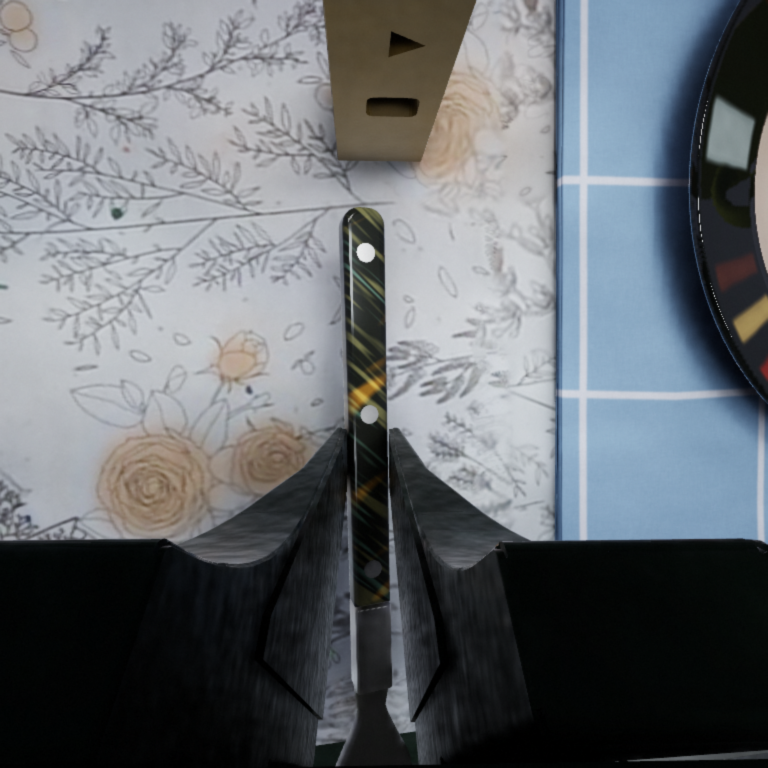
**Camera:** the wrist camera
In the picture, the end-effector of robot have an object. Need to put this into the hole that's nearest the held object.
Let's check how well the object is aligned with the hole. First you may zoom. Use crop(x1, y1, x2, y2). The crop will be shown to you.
crop(200, 30, 520, 350)
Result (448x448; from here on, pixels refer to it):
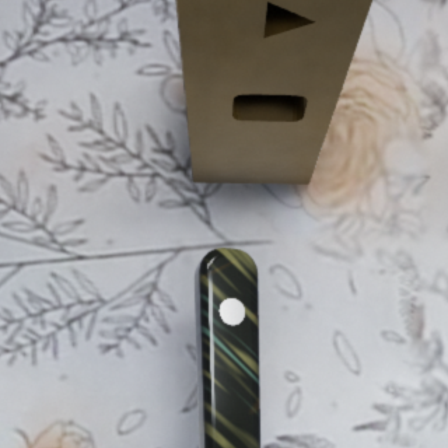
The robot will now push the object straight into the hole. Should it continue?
No. Twist the object 14.4° counterclockwise, as seen from its back end. Move the object 9 mm right. Then push it straight in.
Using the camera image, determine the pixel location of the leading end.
(225, 251)
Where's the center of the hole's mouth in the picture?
(269, 108)
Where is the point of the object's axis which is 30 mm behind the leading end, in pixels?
(228, 398)
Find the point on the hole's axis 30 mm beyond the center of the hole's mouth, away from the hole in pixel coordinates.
(270, 259)
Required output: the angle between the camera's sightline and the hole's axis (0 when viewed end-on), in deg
64.5°
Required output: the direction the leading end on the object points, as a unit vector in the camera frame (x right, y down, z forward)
[-0.02, -1.00, -0.07]
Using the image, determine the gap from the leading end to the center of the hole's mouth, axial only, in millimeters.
28 mm
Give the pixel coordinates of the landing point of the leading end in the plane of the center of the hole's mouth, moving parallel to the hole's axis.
(223, 109)
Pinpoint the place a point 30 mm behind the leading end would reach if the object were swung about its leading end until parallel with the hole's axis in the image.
(226, 398)
